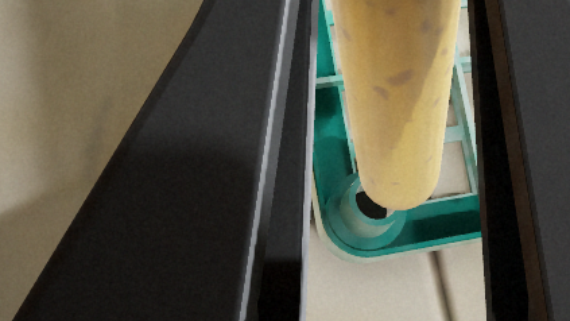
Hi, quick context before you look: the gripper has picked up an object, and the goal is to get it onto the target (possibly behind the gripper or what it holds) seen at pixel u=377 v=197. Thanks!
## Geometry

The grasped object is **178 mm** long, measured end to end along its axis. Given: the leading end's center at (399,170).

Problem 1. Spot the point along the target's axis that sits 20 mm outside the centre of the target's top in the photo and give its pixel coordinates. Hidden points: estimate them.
(387,185)

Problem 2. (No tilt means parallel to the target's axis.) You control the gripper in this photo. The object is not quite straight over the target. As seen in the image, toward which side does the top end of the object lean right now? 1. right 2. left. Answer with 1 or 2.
2

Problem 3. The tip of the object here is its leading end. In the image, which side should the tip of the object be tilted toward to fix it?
Left

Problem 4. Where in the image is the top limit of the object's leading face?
(399,131)

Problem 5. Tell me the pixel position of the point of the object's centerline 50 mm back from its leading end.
(398,111)

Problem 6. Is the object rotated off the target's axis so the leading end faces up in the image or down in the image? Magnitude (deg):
Down, 3°

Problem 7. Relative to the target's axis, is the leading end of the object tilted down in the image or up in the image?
Down

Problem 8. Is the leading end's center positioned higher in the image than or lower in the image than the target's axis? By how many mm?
Higher, 0.7 mm

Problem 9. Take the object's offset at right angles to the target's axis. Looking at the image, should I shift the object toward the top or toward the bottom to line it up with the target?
Shift it toward the bottom of the image.

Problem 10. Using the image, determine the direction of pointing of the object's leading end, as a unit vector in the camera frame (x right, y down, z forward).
[-0.04, 0.32, 0.95]

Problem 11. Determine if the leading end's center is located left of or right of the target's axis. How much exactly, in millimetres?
Right, 0.6 mm

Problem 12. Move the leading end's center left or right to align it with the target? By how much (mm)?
Left, 0.6 mm

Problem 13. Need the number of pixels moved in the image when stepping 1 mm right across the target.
3.6
